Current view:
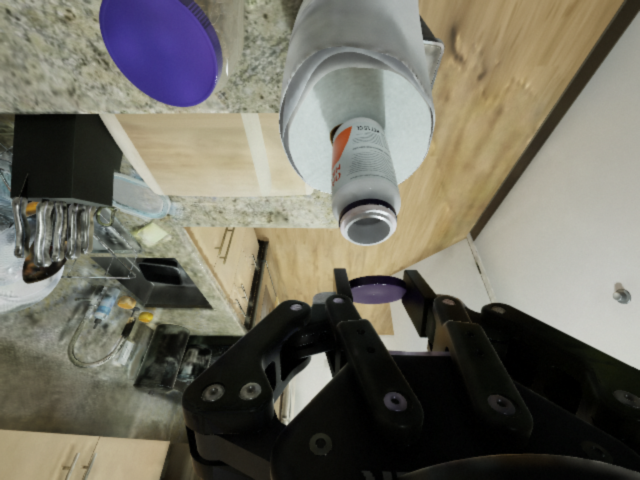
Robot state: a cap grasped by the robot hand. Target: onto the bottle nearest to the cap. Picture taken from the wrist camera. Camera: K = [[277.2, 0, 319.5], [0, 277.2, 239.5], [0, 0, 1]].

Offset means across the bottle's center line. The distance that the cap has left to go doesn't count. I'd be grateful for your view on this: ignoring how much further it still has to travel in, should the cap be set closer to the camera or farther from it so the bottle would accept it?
closer

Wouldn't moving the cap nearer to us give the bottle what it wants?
Yes

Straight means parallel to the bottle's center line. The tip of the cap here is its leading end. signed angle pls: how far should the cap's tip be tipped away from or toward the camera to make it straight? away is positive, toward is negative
+8°
